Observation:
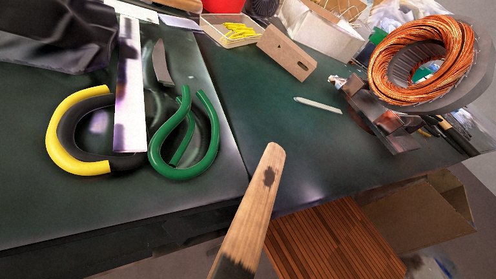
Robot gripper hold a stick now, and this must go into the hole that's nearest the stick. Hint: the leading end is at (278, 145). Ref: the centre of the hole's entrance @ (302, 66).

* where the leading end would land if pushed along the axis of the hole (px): (302, 65)
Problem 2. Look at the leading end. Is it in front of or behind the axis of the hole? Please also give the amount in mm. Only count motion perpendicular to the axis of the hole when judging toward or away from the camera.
in front, 1.7 mm
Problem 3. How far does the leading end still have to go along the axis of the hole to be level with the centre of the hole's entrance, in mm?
Hard to tell at this size: about 212 to 254 mm. A closer look would settle it.
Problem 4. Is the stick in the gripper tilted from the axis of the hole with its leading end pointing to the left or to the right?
right
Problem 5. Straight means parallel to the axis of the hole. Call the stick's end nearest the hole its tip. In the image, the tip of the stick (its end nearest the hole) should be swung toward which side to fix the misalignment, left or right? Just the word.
left
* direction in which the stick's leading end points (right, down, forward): [0.35, -0.66, 0.67]
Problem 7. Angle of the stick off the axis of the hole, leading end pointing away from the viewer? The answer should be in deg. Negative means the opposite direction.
-4
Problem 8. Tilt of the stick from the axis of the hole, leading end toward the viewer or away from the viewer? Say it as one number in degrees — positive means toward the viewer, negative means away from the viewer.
+4
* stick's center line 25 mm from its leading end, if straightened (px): (273, 163)
